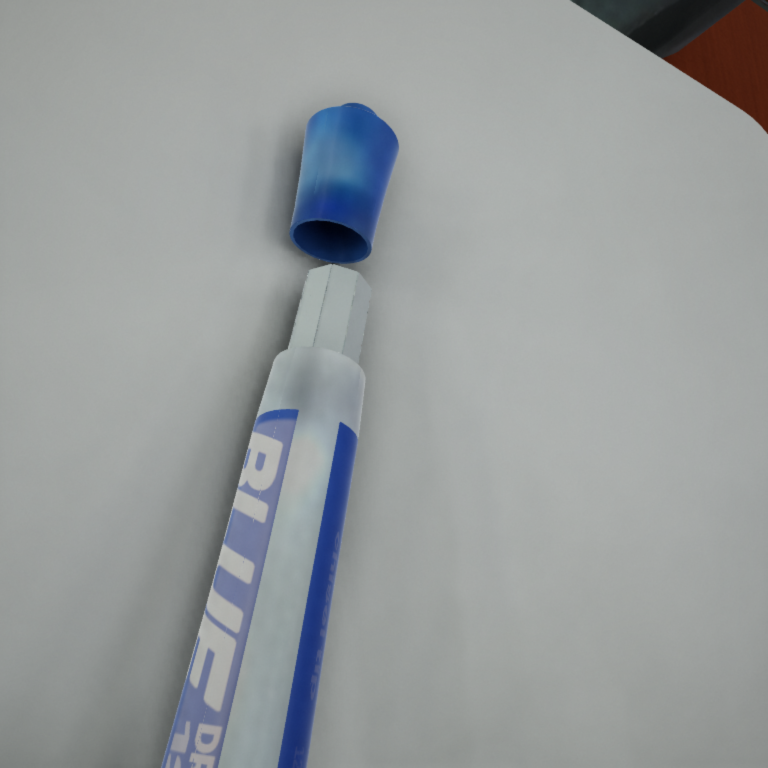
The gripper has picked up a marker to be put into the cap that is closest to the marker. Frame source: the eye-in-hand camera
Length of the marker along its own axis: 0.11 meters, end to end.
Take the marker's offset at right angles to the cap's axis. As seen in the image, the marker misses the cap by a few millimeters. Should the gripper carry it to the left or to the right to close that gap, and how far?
To the left, 3.1 mm
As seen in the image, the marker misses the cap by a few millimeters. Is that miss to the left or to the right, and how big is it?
To the right, 3.1 mm
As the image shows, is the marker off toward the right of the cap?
Yes
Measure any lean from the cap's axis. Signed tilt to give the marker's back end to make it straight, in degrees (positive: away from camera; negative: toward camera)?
+13°
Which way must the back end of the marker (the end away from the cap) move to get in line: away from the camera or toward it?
Away from the camera
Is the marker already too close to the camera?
No
